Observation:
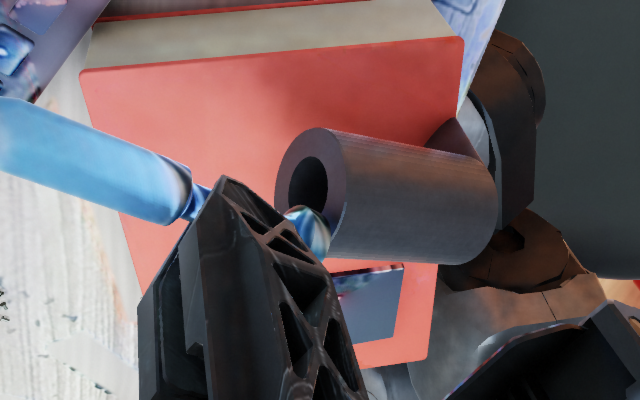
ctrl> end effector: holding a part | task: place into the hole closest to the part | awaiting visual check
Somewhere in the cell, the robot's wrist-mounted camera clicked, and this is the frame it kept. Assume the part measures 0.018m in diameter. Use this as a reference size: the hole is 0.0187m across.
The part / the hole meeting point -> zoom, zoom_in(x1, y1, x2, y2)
zoom_in(130, 70, 460, 400)
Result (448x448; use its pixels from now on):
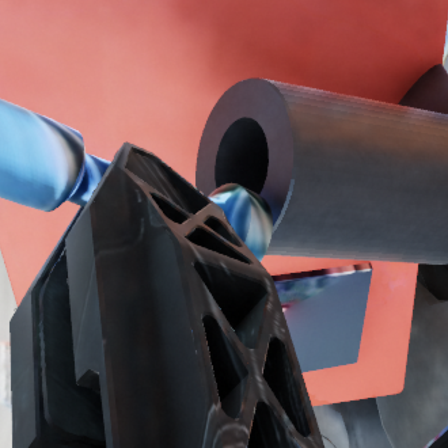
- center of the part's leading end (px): (241, 238)
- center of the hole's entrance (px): (240, 164)
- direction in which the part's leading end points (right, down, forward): [0.74, 0.33, 0.58]
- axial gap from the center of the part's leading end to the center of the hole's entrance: 2.5 mm
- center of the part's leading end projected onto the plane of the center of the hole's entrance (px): (252, 238)
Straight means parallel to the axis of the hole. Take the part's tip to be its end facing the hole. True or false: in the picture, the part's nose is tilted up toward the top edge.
False
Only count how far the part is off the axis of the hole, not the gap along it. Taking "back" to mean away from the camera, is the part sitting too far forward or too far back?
too far forward
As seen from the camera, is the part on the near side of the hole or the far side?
near
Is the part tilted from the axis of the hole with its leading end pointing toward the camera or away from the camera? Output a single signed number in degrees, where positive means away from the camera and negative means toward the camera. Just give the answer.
2
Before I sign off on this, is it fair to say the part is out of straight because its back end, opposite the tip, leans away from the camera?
No
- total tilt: 14°
